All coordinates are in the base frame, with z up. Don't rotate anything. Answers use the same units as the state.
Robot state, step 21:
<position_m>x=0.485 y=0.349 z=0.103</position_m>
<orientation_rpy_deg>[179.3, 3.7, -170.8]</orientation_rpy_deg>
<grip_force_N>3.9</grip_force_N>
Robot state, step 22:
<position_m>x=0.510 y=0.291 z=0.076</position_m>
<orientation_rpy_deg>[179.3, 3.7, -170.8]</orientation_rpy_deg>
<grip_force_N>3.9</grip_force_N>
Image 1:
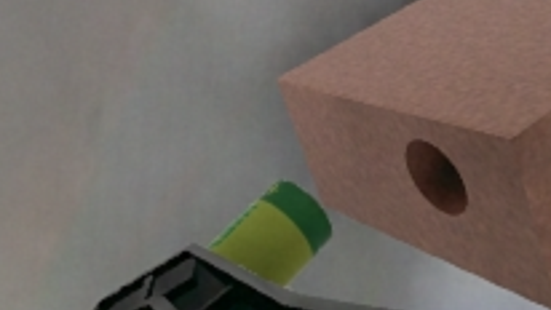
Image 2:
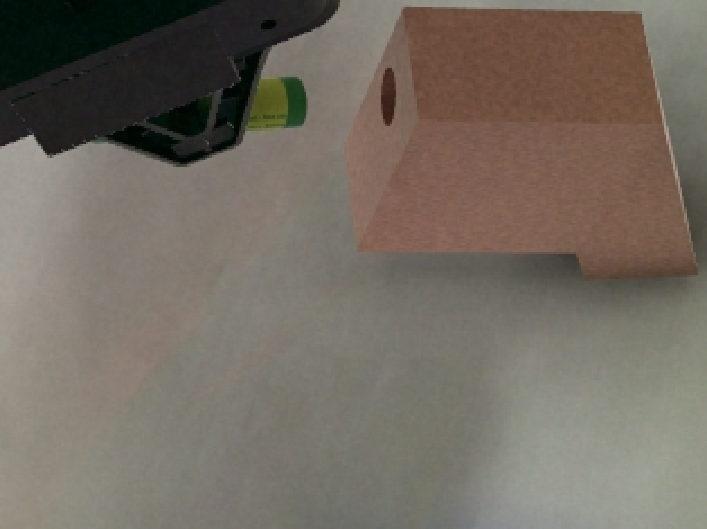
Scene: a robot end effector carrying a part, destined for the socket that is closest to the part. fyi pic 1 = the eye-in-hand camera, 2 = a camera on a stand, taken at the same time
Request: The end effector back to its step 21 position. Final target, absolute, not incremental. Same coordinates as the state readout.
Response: x=0.485 y=0.349 z=0.103
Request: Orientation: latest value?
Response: [179.3, 3.7, -170.8]
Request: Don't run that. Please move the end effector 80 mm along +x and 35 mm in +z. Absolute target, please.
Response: x=0.590 y=0.291 z=0.111
